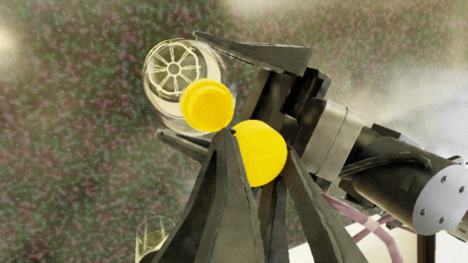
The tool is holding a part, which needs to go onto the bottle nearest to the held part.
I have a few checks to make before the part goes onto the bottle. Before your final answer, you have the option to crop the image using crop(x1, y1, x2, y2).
crop(170, 60, 320, 210)
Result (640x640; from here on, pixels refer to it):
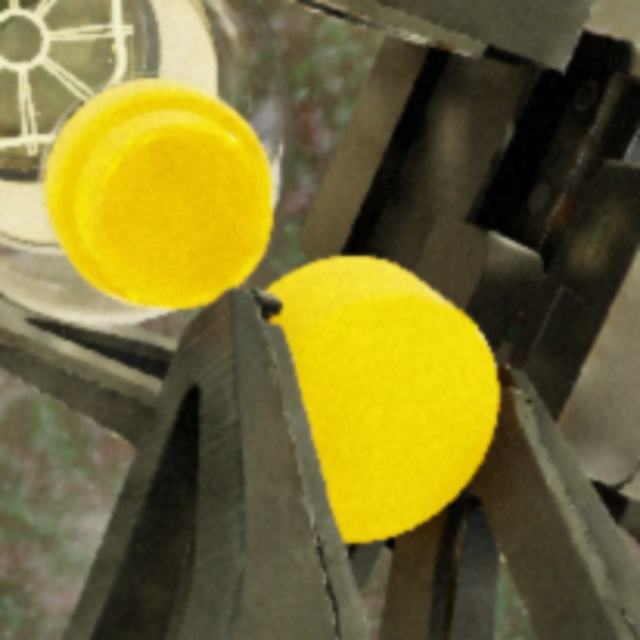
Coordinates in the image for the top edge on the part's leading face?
[341, 255]
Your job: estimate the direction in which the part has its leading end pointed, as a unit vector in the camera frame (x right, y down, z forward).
[-0.35, -0.34, 0.88]
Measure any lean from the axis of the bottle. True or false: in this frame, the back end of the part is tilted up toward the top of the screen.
False
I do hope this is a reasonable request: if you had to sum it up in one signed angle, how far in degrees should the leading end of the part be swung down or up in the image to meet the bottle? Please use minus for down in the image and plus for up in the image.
-4°
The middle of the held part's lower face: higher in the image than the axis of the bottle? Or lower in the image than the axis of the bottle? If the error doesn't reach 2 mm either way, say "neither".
Lower
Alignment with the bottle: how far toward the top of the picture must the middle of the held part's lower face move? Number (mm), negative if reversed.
12.2
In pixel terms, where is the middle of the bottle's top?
[182, 219]
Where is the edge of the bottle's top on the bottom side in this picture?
[184, 311]
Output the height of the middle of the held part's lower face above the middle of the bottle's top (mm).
31.5 mm
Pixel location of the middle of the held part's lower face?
[335, 378]
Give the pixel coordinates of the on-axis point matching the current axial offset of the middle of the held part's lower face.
[242, 281]
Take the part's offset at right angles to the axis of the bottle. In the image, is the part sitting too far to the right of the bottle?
Yes
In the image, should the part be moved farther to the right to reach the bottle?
No
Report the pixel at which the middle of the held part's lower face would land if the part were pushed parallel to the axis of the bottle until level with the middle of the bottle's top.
[262, 301]
